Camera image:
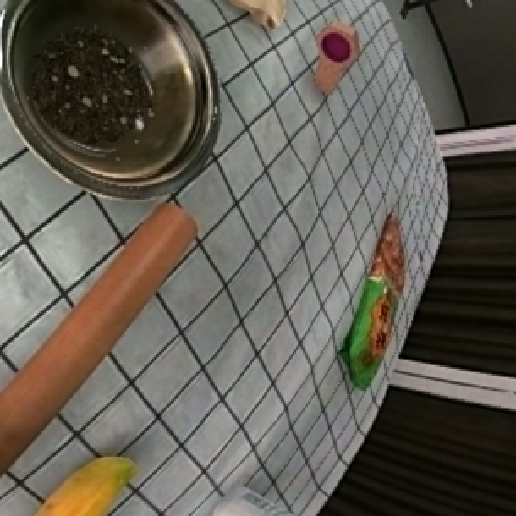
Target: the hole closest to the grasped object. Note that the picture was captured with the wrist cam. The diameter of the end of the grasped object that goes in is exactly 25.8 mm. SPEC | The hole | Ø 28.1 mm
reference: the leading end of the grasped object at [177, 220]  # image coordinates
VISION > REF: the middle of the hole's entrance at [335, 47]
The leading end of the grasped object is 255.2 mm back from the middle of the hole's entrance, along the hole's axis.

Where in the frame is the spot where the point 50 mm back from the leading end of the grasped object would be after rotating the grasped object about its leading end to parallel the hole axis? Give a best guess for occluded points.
[113, 287]
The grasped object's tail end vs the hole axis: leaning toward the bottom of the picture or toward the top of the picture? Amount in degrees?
down, 1.1 deg
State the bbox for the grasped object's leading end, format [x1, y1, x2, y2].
[156, 201, 198, 237]
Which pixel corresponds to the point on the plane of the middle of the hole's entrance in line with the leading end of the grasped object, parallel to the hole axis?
[328, 43]
